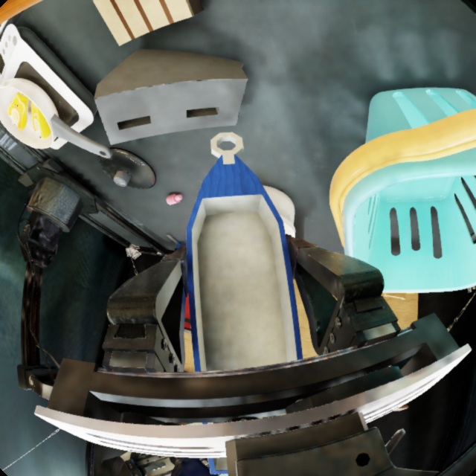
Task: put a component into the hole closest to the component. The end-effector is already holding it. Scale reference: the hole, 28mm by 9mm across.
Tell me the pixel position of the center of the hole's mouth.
(202, 112)
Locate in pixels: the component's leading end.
(225, 134)
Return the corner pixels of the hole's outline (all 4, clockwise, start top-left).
(186, 110), (219, 107), (218, 114), (186, 117)
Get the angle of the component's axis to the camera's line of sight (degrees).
44
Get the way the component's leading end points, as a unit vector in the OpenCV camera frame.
[-0.10, -0.93, 0.34]
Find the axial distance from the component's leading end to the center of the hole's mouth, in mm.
25.3
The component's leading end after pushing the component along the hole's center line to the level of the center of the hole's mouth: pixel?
(218, 115)
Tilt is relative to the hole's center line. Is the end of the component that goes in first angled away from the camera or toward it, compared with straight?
away
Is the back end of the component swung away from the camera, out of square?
No
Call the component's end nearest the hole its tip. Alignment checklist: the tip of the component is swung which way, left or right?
right
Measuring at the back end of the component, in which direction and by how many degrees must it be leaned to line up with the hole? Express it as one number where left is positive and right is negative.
-10°
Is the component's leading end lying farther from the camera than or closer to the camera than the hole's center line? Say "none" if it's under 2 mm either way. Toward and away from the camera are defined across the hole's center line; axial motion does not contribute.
farther
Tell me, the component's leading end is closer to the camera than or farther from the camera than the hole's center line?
farther
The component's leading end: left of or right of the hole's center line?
right
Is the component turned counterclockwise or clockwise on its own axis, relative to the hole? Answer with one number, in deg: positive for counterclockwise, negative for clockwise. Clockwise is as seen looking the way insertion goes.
8
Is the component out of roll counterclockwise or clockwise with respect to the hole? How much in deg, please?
8 deg counterclockwise
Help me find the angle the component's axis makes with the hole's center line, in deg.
11
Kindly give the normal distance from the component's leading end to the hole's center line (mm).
15.7
